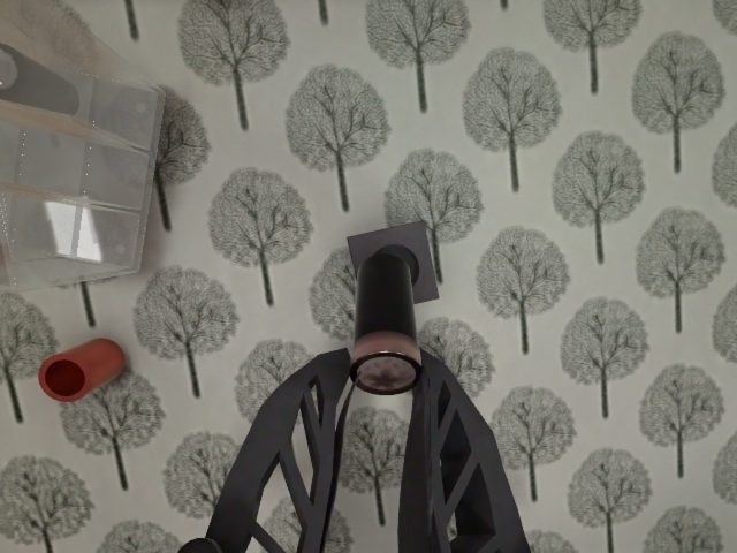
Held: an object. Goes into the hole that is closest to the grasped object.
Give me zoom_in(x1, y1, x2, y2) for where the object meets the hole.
zoom_in(200, 120, 500, 420)
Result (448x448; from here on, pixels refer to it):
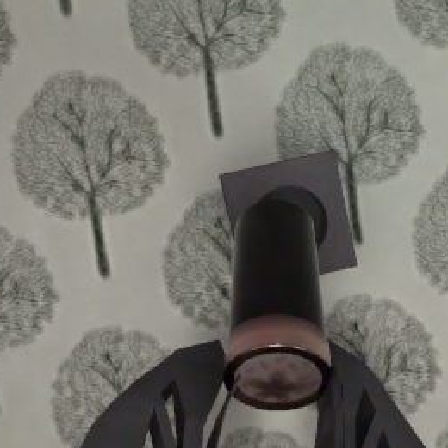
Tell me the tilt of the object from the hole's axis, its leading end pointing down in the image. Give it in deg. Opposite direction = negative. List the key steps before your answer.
Leading end at [274, 231]
30 mm back along its center line: [276, 318]
If it were straight, that would be at [290, 246]
The difference has a component of 76.4 px down in the image
At about 4.67 px/mm, that's 76.4 / 4.67 = 16.4 mm
Its back end leans asin(16.4 / 30) = 33° that way, so its leading end points up in the image
=> -33
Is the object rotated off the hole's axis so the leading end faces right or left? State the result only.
Right
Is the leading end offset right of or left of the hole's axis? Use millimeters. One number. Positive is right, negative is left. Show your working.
Leading end at [274, 231], hole at [289, 224]
Gap along the axis ≈ 13.6 mm
Pushed straight in, it lands at [269, 226]
Its miss has a component of 20.4 px left
Scale that way ≈ 3.49 px/mm
Offset = 20.4 / 3.49 = 5.8 mm
=> -5.8
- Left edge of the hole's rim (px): [251, 224]
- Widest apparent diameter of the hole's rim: 77 px
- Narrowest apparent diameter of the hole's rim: 76 px
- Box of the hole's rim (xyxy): [251, 185, 327, 262]
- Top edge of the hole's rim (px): [290, 185]
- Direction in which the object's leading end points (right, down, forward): [0.02, -0.63, 0.77]
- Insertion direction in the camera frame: [-0.07, -0.11, 0.99]
